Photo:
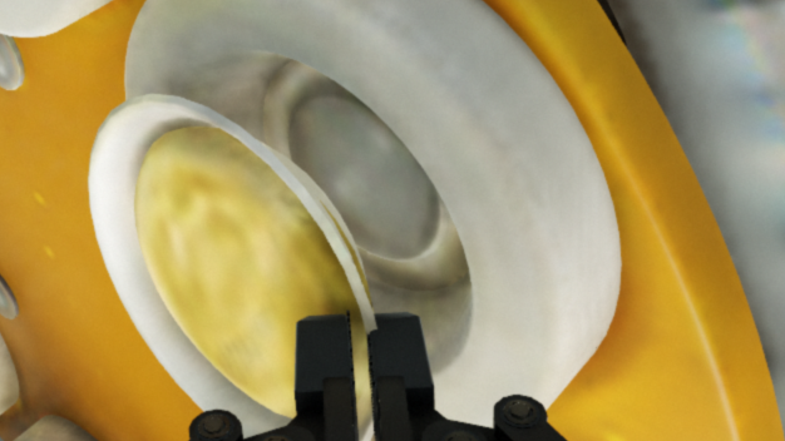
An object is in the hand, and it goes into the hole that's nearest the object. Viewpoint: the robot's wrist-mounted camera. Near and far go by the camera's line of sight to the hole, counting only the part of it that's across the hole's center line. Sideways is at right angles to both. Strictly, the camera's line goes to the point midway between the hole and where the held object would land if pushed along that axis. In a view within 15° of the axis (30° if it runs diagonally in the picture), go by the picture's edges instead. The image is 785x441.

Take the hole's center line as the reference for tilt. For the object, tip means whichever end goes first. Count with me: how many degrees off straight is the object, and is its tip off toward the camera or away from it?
4 degrees, away from the camera.
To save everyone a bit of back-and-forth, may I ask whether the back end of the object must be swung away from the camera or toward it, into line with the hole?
Away
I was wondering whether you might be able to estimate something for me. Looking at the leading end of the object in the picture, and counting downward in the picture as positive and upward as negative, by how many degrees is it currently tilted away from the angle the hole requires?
+3°
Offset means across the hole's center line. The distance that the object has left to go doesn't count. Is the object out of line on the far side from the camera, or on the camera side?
On the far side from the camera, 9.4 mm.
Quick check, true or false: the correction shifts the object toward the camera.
True
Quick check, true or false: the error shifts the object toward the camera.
False
